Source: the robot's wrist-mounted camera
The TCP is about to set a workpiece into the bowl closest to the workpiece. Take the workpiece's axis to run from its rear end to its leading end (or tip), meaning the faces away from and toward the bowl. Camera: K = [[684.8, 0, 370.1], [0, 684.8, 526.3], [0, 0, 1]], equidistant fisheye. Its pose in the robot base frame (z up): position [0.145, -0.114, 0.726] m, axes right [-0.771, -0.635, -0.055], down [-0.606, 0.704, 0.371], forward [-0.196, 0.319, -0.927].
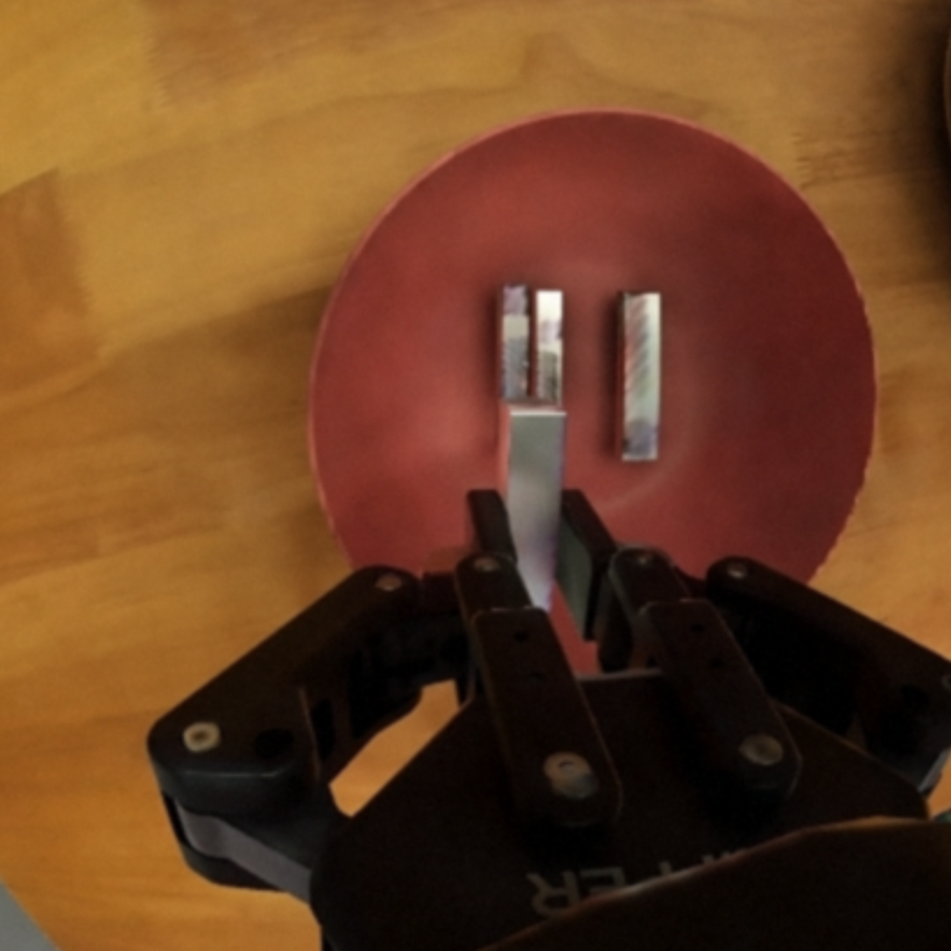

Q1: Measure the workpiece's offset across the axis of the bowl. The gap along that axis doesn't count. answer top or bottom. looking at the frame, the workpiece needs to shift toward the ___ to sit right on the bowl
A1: top
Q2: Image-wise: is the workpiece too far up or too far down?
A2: Too far down
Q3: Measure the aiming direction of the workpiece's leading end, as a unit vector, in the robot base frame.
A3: [0.03, 0.01, -1.00]
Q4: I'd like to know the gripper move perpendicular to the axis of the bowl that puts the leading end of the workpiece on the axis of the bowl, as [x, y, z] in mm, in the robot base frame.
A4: [-10.8, -33.7, 0.0]
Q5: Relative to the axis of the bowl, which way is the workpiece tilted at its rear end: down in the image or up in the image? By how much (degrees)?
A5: 0.5° down
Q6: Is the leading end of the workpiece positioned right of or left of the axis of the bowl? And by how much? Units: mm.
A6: 30 mm left
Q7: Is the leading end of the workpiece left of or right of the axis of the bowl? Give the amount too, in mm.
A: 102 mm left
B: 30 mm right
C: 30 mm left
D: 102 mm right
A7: C
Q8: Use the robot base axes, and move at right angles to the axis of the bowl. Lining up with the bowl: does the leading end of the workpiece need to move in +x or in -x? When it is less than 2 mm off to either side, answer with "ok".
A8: -x
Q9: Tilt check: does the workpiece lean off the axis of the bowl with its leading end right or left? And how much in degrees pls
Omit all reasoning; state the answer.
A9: 1.6° left
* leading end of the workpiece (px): (520, 509)
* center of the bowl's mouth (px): (627, 429)
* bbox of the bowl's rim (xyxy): [313, 114, 875, 691]
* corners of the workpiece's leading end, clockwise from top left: (498, 396), (551, 396), (537, 609), (489, 610)
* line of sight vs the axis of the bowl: 22.3°
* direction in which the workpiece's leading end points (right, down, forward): [0.03, -0.38, 0.93]
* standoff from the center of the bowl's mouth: 12 mm
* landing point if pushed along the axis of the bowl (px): (513, 494)
